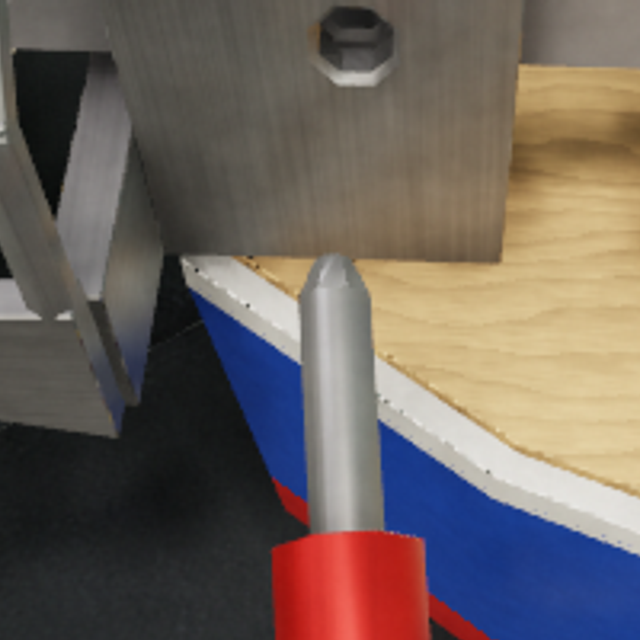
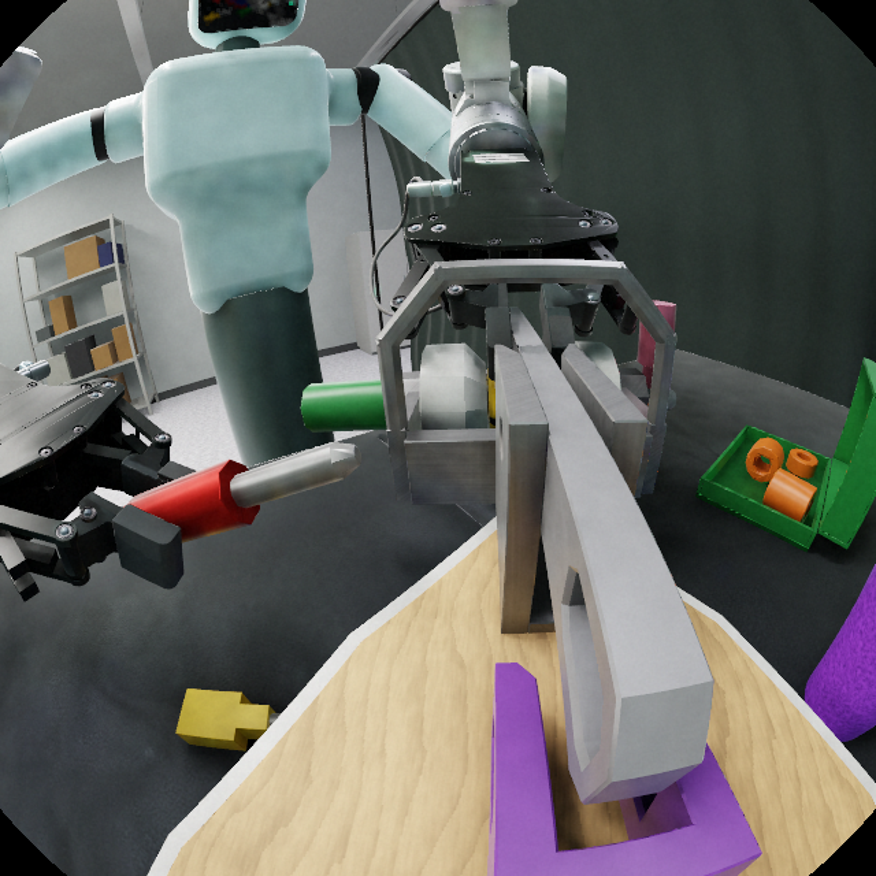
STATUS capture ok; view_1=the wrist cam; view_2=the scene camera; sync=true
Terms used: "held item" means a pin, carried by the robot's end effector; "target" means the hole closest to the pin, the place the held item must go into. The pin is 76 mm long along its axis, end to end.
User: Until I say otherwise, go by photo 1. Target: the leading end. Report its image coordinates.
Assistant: (332, 261)
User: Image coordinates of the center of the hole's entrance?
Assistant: (354, 46)
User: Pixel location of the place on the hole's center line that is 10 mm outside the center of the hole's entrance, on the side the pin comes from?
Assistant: (348, 107)
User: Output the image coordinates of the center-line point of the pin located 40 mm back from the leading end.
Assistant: (352, 610)
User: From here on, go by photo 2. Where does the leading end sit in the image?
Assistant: (358, 454)
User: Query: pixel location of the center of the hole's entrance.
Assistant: (501, 442)
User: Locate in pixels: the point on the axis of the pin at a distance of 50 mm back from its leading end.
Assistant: (196, 506)
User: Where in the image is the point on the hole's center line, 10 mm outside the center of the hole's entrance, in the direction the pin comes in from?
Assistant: (453, 443)
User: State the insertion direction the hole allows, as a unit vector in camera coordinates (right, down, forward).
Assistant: [0.99, -0.03, -0.12]
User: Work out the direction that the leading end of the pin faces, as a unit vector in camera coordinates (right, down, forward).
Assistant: [0.95, -0.29, -0.12]
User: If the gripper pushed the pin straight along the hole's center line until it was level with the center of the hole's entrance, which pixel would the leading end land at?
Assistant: (501, 451)
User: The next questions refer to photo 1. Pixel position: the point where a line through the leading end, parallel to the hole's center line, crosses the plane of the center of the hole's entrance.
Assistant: (353, 61)
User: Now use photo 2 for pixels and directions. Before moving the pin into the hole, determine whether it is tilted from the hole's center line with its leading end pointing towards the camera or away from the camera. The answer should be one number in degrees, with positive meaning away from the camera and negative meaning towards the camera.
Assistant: -1
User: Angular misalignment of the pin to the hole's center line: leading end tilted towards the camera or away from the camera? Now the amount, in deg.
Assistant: towards, 1°
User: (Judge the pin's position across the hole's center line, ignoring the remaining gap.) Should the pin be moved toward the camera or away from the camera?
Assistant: toward the camera
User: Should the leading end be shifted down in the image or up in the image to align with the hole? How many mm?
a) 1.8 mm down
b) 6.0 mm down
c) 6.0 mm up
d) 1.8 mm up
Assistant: d
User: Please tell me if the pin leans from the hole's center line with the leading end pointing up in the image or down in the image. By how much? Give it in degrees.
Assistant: up, 16°
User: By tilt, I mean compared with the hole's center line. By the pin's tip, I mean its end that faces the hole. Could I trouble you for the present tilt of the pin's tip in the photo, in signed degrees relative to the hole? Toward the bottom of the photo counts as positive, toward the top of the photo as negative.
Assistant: -16°
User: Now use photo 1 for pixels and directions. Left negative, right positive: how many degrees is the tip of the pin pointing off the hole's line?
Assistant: -8°
